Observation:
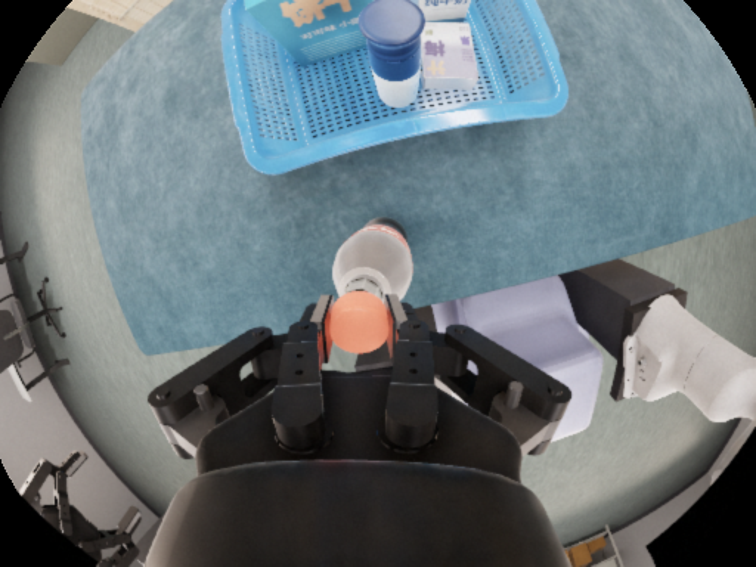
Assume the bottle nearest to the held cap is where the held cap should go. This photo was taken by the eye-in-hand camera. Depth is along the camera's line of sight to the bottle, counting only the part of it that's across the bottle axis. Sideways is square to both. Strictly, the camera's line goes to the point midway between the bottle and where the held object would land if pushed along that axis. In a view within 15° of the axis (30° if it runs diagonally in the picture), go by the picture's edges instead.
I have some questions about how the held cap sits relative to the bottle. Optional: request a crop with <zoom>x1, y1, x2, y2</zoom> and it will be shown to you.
<zoom>270, 230, 420, 380</zoom>
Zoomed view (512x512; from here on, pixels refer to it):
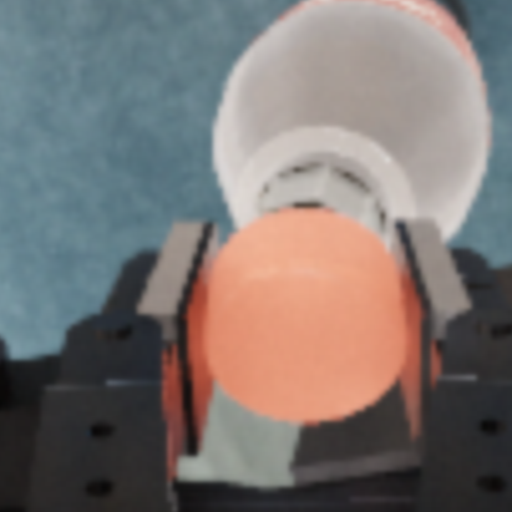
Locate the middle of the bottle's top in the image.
[306, 260]
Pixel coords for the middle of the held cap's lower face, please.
[304, 284]
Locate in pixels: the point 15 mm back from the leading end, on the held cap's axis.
[305, 345]
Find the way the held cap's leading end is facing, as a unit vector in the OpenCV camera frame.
[-0.07, -0.50, 0.86]
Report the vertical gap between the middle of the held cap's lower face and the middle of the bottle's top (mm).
5.3 mm
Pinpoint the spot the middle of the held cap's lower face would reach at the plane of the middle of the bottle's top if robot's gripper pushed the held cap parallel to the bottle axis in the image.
[309, 271]
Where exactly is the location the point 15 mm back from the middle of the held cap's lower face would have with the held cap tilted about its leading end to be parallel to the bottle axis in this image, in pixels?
[288, 327]
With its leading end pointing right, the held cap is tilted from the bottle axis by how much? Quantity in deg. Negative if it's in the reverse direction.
-12
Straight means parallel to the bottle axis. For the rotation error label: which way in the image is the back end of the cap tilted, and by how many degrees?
Right, 12°
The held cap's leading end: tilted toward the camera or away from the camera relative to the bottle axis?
Toward
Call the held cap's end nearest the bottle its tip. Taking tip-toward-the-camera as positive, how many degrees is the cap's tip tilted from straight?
8 degrees
